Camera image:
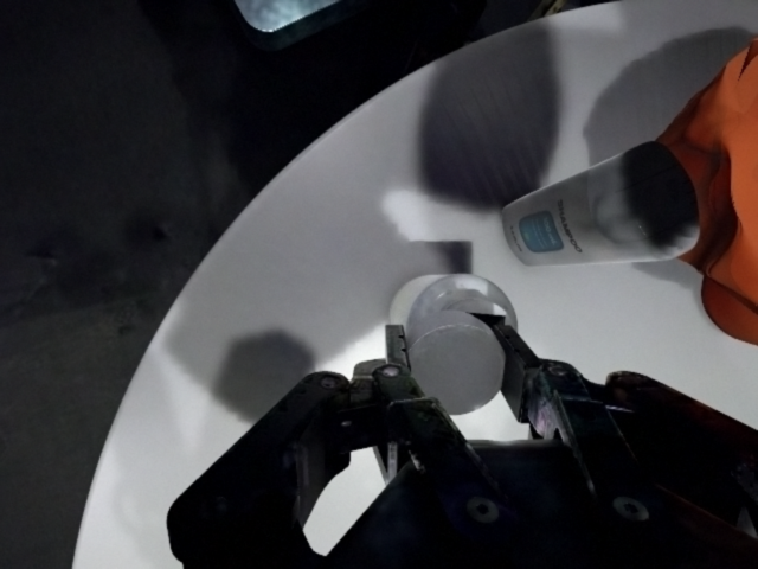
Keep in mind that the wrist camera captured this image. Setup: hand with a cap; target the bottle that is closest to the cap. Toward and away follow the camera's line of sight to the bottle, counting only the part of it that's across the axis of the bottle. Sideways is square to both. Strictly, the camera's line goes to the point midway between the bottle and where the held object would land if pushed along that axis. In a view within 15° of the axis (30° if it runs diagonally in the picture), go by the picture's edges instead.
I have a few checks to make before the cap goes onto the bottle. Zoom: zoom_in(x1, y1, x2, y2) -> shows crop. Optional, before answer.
zoom_in(320, 230, 590, 500)
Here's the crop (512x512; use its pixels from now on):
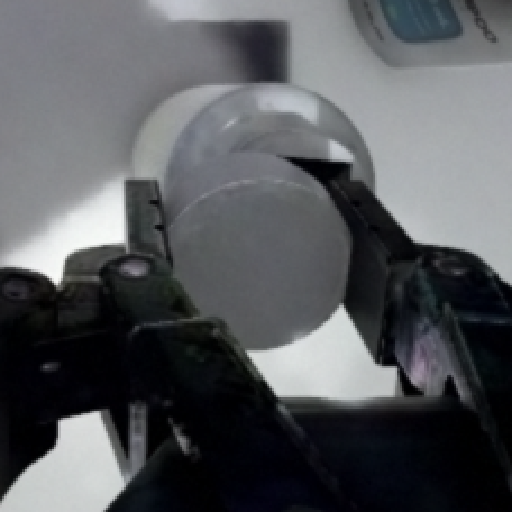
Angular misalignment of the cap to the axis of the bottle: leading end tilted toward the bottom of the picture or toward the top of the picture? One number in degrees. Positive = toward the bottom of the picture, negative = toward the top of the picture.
-19.6
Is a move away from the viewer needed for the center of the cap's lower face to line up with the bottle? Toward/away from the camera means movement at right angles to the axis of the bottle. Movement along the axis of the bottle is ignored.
Yes
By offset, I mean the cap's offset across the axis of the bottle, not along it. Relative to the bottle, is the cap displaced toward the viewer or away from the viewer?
Toward the viewer
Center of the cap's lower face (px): [241, 228]
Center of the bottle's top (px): [303, 204]
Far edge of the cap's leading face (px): [312, 261]
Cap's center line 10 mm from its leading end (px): [250, 252]
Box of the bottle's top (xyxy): [234, 133, 371, 274]
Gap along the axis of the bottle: 6.7 mm
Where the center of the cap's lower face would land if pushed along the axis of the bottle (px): [233, 223]
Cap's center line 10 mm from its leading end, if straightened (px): [254, 236]
